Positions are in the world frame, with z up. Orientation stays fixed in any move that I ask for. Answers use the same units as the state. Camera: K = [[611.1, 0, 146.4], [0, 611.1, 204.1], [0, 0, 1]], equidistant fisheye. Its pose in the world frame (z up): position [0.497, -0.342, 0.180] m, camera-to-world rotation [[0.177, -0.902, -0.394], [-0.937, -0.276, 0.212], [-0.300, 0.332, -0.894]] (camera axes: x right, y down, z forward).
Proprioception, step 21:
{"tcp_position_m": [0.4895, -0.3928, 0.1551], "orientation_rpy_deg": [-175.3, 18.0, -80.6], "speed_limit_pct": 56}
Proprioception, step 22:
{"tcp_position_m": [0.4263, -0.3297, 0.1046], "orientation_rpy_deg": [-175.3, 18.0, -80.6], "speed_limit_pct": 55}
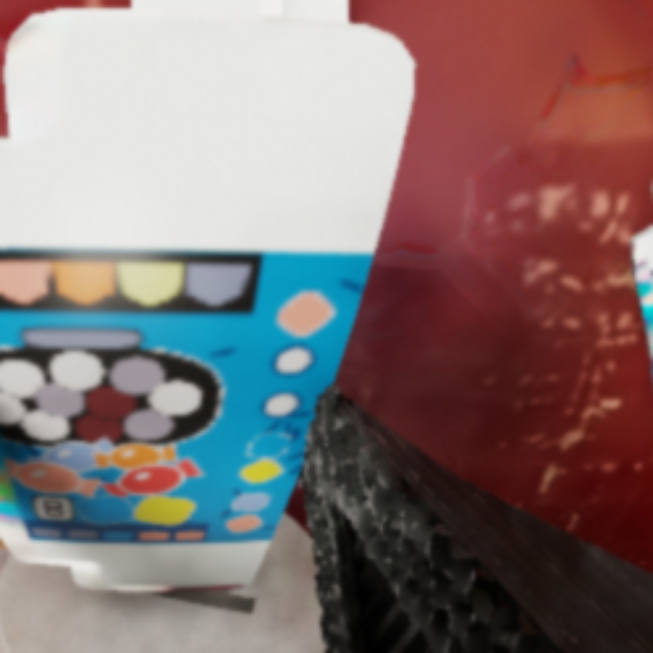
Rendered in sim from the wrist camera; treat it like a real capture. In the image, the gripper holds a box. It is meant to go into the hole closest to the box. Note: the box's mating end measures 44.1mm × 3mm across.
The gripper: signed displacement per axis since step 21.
[-0.0632, 0.0631, -0.0505]
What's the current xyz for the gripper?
[0.4263, -0.3297, 0.1046]
